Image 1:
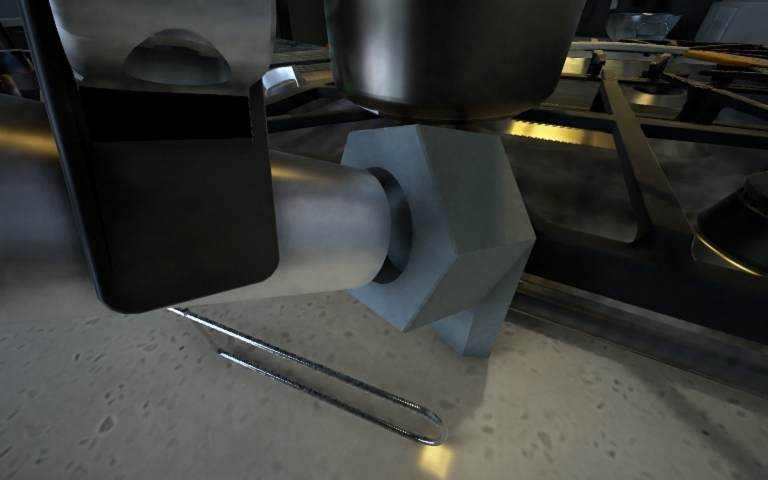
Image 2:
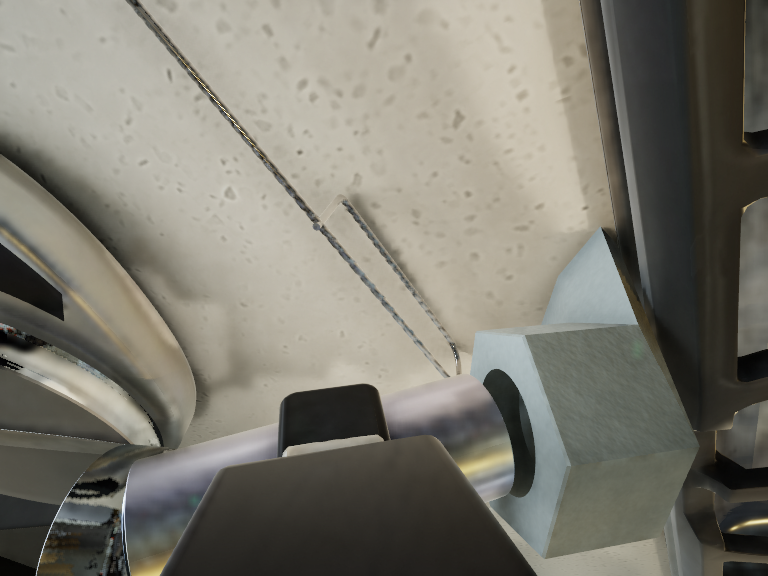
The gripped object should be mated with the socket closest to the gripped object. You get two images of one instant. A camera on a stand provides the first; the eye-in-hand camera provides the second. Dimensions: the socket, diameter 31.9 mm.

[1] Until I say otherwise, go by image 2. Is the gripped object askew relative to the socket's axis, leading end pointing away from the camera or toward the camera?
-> away
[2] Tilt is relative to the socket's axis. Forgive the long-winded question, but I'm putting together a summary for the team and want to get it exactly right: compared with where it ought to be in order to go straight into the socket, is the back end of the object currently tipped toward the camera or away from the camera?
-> Toward
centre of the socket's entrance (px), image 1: (373, 226)
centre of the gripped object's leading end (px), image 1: (351, 228)
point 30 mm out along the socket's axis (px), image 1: (259, 238)
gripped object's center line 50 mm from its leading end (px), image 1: (82, 215)
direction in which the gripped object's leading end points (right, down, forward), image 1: [0.76, 0.02, 0.65]
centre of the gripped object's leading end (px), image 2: (480, 433)
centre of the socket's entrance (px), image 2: (504, 430)
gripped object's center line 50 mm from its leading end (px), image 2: (284, 493)
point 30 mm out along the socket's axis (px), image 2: (391, 446)
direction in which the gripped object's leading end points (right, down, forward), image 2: [0.94, -0.18, 0.29]
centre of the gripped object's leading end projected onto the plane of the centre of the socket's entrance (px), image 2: (504, 429)
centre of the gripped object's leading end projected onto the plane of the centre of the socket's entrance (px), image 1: (373, 226)
